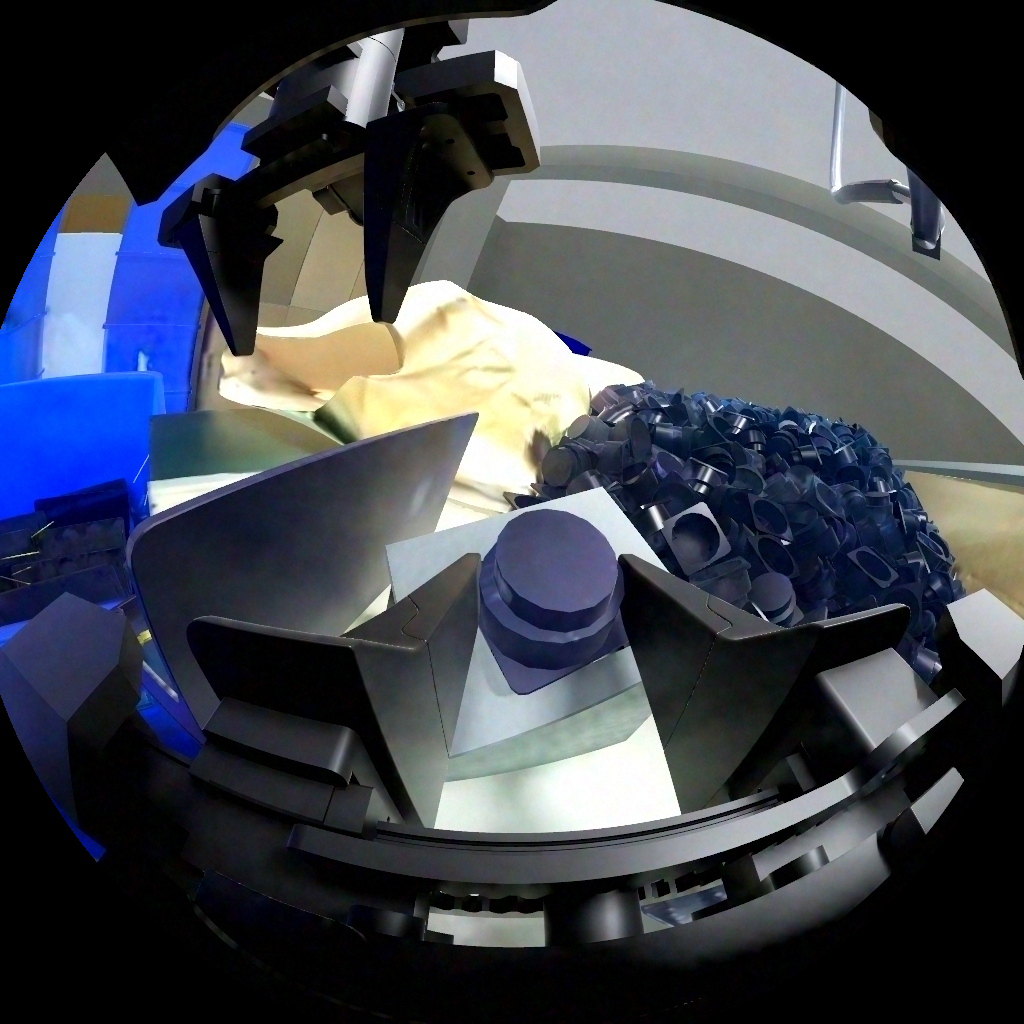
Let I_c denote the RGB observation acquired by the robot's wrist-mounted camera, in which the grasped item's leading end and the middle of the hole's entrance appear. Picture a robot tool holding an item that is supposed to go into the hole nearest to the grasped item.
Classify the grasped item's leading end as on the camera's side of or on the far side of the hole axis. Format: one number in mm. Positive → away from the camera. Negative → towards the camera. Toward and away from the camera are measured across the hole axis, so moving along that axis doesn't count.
-2.2

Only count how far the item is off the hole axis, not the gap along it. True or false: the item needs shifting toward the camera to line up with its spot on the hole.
False

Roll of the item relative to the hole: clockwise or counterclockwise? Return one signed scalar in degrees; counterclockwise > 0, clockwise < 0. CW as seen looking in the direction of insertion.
5

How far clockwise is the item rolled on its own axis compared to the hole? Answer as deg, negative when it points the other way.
-5

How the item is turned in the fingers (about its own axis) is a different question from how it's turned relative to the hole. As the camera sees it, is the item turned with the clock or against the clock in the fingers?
against

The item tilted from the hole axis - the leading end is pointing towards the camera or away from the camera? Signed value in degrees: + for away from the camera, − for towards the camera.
-1

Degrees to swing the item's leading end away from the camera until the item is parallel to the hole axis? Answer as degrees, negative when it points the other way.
1

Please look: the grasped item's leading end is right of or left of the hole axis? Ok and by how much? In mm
Right, 2.7 mm

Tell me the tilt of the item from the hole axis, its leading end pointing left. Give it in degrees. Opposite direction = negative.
1
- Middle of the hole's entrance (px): [539, 606]
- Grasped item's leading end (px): [547, 612]
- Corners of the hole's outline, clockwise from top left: [446, 571], [572, 533], [640, 640], [493, 700]
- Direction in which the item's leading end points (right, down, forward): [-0.01, 0.71, 0.70]

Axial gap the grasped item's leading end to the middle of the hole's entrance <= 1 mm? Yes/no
Yes
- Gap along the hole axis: 0.9 mm
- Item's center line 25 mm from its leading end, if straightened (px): [554, 565]
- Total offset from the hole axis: 3.5 mm
